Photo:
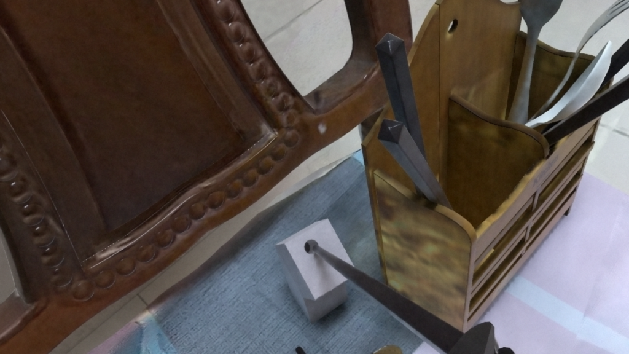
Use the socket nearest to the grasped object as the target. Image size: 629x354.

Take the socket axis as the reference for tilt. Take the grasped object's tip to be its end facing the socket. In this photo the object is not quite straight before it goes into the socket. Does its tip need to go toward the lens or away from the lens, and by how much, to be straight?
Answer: Toward the lens, 6°
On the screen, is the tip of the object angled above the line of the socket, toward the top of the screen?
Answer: Yes
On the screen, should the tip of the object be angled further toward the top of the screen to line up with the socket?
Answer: No
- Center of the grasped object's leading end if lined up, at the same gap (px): (311, 246)
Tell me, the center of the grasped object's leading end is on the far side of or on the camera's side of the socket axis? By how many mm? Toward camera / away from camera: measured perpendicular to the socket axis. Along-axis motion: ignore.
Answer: 2.3 mm to the far side
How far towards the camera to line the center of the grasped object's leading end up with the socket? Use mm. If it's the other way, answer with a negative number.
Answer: 2.3
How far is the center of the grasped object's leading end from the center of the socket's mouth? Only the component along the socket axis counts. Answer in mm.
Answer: Hard to tell when looking along the axis: roughly 0 to 19 mm. A look from the side would help.
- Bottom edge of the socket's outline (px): (312, 254)
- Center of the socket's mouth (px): (311, 246)
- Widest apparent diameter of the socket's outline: 15 px
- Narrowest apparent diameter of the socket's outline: 14 px
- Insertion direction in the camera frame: [-0.26, 0.15, 0.95]
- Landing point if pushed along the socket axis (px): (315, 248)
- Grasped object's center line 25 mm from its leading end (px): (323, 253)
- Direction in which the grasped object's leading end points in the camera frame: [-0.17, 0.01, 0.98]
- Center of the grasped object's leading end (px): (315, 248)
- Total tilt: 10°
